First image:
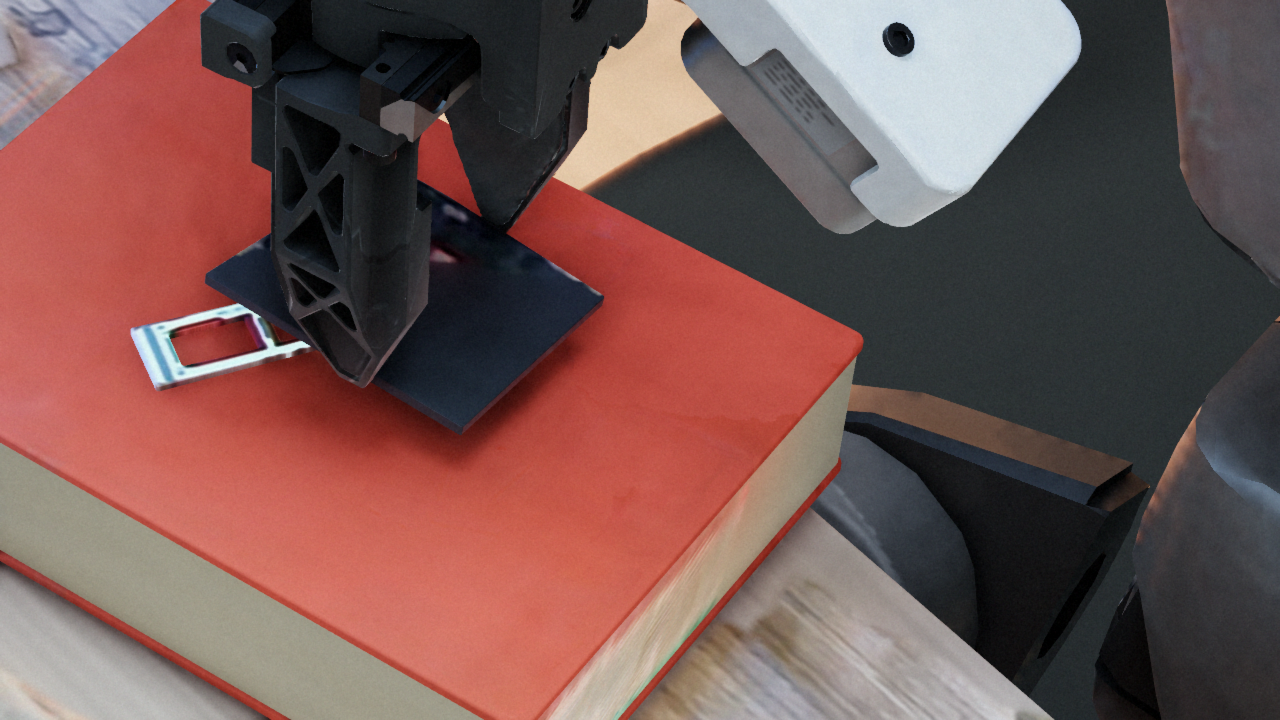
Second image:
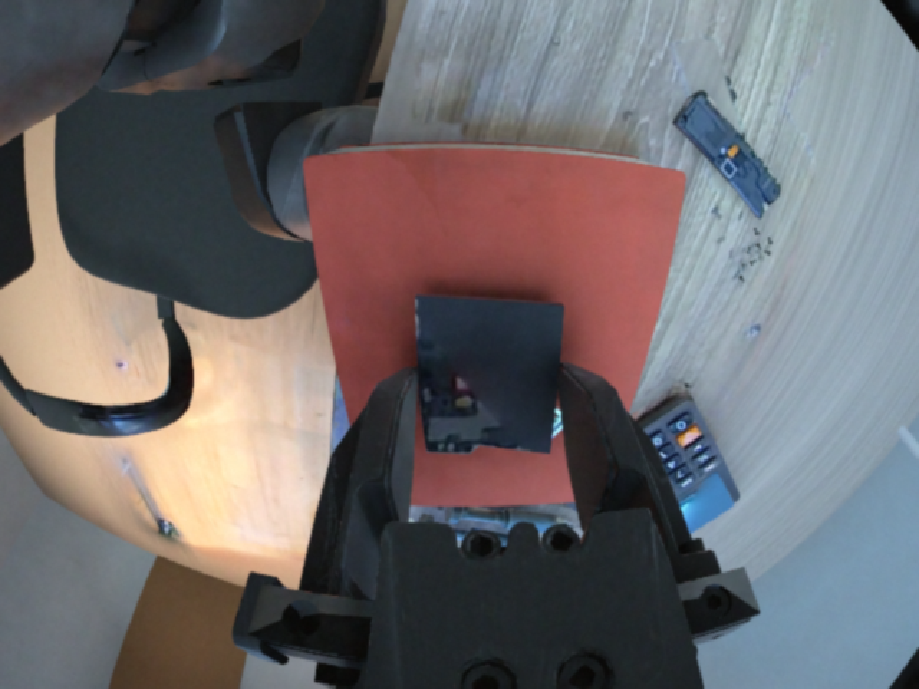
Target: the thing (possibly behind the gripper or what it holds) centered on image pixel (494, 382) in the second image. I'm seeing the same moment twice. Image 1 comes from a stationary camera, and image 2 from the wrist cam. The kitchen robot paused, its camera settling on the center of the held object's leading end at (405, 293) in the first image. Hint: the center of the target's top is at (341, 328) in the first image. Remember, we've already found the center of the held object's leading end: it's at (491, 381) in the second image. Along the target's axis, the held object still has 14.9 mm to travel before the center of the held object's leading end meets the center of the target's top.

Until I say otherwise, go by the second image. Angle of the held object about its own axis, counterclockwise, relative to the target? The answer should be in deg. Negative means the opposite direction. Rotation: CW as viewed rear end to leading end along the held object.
-0.8
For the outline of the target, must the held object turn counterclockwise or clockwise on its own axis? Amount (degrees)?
counterclockwise, 0.8 degrees
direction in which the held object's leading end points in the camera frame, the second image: [-0.01, -0.44, 0.90]
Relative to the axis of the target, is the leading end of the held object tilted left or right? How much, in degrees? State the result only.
left, 1.0 degrees
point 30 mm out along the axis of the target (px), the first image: (344, 216)
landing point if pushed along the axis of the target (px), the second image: (488, 355)
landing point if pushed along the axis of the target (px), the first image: (402, 347)
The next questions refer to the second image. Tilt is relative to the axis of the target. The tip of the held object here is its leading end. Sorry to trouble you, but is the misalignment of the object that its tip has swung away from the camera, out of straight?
Yes
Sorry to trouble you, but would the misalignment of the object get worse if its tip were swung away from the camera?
Yes
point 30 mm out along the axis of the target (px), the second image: (501, 442)
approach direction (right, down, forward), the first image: [-0.08, 0.67, 0.74]
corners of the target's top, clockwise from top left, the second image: (300, 157), (689, 167), (595, 500), (370, 506)
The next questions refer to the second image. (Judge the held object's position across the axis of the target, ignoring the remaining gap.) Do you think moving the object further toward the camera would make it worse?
Yes
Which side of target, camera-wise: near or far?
Near.
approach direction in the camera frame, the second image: [-0.01, -0.54, 0.84]
